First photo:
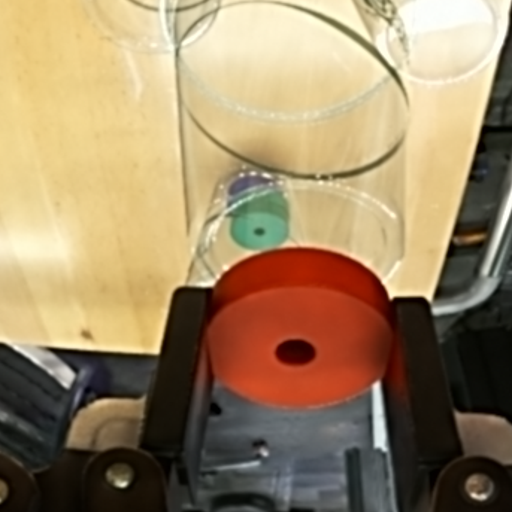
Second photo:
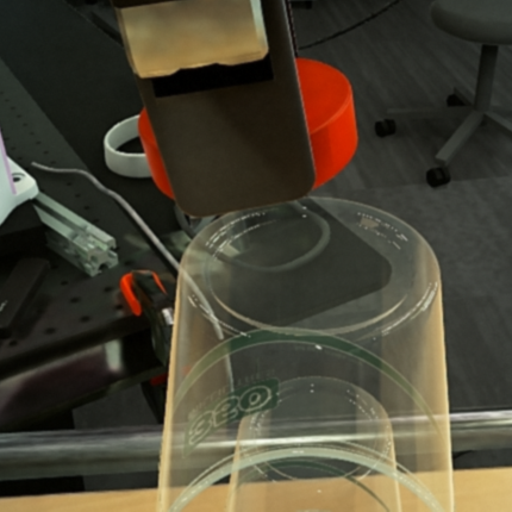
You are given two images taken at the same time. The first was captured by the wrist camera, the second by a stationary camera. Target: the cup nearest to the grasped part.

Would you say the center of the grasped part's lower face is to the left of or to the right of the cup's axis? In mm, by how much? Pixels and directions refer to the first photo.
0 mm
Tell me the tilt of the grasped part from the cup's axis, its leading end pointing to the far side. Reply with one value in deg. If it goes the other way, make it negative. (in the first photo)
+9.3
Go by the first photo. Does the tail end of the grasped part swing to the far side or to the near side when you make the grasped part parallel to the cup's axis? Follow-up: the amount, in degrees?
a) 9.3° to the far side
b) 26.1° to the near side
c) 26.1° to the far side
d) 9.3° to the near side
a
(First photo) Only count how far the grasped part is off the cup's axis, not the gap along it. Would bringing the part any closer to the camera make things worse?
Yes
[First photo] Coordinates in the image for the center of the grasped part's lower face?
[298, 314]
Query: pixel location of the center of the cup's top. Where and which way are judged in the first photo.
[297, 245]
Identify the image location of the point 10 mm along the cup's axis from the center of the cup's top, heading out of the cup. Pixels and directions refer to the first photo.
[298, 278]
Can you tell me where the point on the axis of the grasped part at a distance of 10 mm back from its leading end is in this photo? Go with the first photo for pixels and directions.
[298, 352]
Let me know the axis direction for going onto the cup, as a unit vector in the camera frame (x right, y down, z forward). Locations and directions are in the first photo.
[-0.03, -0.61, 0.79]
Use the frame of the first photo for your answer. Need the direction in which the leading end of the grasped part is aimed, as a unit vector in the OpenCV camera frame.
[0.00, -0.48, 0.88]
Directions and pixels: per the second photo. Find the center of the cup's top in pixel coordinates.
[310, 270]
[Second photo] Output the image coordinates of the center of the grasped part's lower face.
[255, 152]
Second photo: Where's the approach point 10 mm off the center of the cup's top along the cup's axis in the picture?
[311, 228]
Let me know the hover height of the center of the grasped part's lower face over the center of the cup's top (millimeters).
27
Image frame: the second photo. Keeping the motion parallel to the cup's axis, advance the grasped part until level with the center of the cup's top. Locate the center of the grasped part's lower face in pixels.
[259, 274]
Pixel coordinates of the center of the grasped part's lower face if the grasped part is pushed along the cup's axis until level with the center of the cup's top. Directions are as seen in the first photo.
[295, 216]
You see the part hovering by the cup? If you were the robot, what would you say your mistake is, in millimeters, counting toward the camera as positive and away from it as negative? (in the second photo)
+1 mm
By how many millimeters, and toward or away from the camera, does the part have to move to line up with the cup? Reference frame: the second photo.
1 mm away from the camera.
